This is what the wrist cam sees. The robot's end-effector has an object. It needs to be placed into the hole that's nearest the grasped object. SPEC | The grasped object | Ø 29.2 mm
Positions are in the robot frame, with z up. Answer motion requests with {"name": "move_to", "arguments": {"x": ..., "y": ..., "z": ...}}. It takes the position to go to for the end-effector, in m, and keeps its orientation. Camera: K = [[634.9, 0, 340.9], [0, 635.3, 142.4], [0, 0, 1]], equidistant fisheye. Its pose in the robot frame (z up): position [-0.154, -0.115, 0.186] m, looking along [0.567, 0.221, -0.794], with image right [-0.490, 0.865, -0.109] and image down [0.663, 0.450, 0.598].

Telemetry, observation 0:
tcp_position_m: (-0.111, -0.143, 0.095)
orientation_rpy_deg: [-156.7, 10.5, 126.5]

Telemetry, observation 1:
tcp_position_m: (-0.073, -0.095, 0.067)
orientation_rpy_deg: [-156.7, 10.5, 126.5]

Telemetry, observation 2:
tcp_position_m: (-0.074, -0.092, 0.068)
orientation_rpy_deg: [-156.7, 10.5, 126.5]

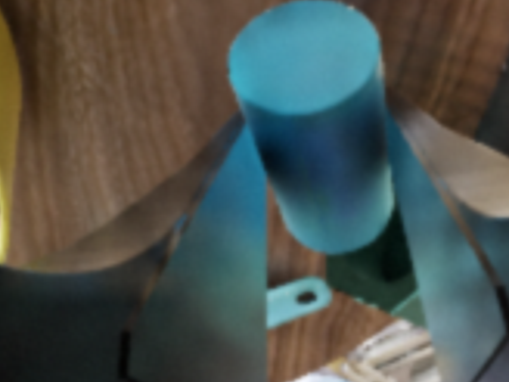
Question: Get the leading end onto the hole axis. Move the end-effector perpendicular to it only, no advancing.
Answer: {"name": "move_to", "arguments": {"x": -0.074, "y": -0.092, "z": 0.067}}
